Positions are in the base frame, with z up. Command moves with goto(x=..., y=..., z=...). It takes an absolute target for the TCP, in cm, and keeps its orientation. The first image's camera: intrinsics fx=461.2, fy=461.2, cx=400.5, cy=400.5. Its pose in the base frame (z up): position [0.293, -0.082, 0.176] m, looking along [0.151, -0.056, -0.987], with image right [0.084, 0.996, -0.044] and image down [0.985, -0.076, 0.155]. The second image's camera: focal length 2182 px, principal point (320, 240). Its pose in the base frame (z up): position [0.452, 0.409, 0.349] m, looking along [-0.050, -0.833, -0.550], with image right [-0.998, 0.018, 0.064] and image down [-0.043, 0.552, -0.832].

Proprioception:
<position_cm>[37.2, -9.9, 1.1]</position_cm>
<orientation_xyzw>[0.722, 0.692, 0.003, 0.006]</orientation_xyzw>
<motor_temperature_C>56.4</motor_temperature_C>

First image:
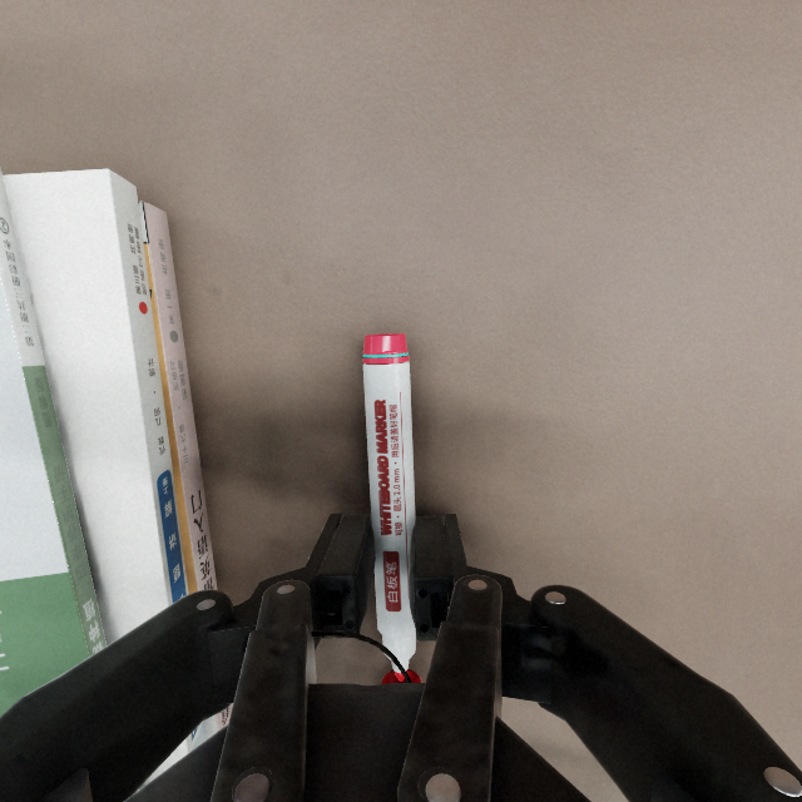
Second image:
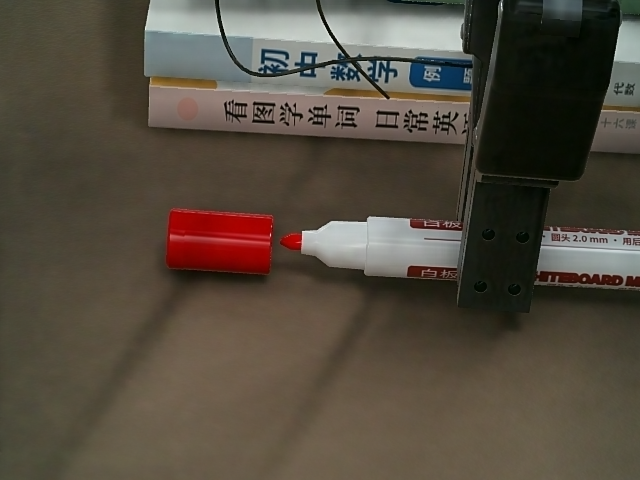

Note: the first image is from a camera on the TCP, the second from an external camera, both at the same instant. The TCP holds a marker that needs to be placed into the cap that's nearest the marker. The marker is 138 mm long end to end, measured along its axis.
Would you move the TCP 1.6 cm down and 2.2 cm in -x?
goto(x=35.0, y=-9.9, z=-0.5)
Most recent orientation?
[0.722, 0.692, 0.003, 0.006]
